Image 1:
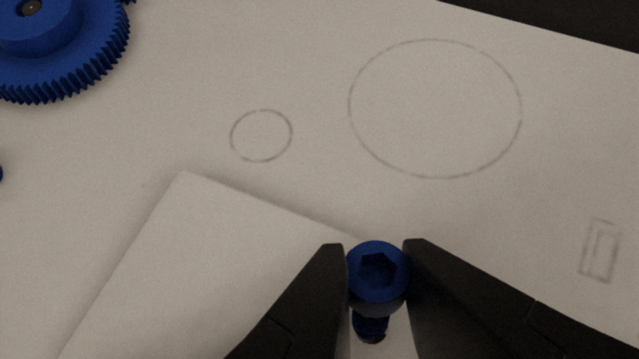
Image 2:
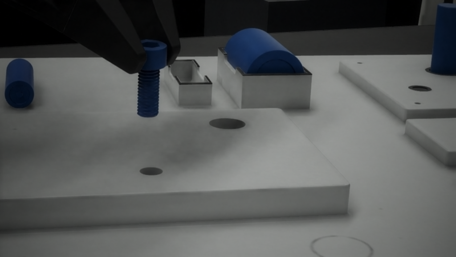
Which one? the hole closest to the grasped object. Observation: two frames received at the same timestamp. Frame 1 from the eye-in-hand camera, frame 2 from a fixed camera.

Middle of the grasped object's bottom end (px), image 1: (369, 322)
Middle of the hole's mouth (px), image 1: (371, 327)
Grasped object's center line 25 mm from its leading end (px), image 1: (375, 277)
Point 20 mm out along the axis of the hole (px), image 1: (371, 306)
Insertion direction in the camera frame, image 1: [0.08, 0.48, 0.87]
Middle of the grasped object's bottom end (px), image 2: (147, 114)
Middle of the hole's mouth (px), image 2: (151, 170)
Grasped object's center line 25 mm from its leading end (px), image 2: (149, 53)
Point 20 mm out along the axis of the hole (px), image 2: (152, 122)
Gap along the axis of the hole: 22 mm
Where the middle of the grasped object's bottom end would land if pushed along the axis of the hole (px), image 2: (146, 167)
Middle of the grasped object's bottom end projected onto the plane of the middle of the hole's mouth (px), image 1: (369, 343)
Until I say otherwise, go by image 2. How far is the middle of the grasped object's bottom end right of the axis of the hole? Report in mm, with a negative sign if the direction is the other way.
-2
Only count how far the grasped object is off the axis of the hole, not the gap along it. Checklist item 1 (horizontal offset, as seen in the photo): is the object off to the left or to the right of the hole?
Left
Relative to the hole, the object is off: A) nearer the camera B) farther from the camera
B
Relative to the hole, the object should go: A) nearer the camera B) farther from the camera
A
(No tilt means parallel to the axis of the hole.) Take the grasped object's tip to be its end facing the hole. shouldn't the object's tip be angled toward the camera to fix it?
yes
